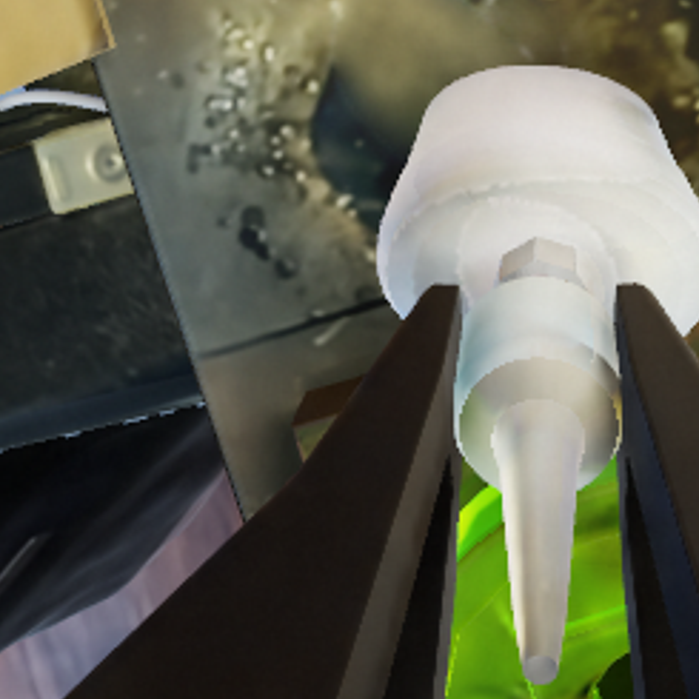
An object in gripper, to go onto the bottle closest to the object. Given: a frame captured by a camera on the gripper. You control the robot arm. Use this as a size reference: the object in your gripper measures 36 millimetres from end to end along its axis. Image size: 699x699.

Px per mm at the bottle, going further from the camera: 8.6

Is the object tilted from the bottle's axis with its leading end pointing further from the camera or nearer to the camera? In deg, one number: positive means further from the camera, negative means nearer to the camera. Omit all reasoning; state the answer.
-9.9

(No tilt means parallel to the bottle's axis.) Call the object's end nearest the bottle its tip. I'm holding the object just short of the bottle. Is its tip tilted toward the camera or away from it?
Toward the camera.
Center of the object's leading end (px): (537, 350)
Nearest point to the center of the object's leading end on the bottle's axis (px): (542, 377)
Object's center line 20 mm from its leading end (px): (539, 500)
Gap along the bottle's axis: 16 mm

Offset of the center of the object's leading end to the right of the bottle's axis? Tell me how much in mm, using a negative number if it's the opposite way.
0

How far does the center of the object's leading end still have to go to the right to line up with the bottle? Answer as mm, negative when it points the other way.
0
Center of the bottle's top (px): (542, 313)
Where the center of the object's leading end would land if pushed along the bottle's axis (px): (538, 289)

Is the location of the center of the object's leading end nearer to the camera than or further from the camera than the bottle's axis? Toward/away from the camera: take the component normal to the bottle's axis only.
Nearer
